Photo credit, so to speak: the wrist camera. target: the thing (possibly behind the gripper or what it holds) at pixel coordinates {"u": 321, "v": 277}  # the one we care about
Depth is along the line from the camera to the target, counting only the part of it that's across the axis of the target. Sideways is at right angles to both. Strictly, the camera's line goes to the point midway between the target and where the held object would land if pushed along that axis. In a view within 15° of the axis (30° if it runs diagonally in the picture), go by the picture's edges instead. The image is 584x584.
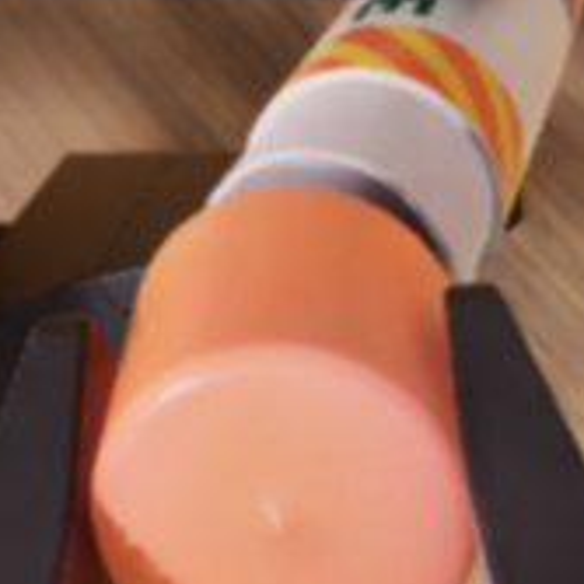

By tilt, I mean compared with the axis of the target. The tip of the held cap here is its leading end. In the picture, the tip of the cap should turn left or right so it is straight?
right
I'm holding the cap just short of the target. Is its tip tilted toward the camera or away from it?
Away from the camera.
